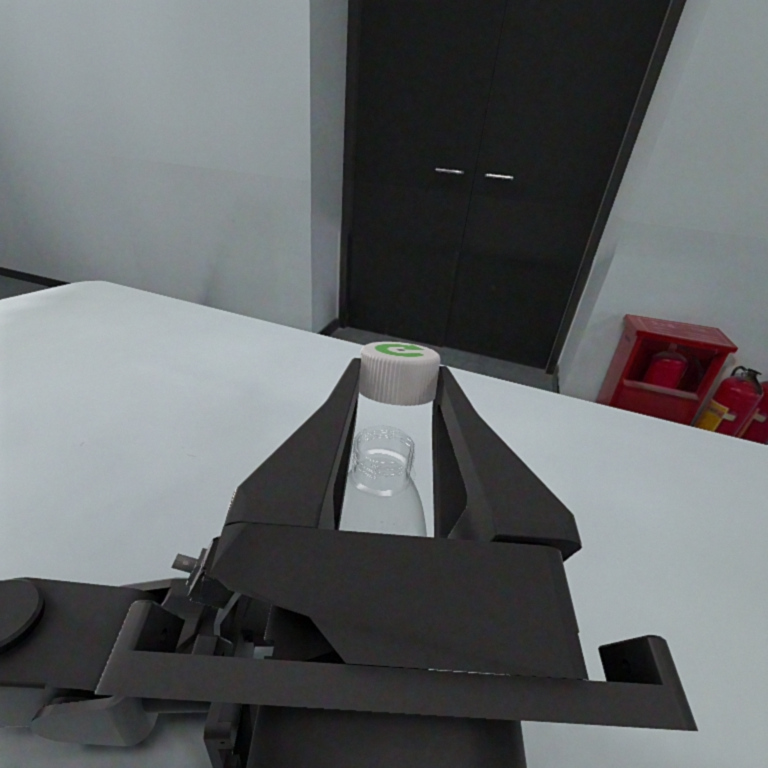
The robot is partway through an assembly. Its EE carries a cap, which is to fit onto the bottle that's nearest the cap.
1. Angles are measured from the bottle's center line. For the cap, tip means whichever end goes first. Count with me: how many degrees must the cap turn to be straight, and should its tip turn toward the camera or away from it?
12 degrees, away from the camera.
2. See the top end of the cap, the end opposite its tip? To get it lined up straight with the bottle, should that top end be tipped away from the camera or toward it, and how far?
Toward the camera, 12 degrees.
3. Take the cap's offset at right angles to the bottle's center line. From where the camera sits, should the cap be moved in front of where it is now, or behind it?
behind
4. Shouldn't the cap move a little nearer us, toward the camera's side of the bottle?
No
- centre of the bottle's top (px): (384, 443)
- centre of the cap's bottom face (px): (396, 391)
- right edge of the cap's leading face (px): (435, 395)
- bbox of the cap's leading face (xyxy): [357, 378, 435, 405]
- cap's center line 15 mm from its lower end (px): (400, 354)
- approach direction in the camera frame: [-0.09, 0.86, 0.51]
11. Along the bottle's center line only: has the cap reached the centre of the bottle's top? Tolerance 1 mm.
no
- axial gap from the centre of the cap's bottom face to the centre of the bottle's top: 30.8 mm
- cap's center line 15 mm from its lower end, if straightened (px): (400, 357)
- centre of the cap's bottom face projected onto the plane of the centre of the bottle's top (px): (389, 450)
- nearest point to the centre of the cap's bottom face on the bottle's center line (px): (391, 384)
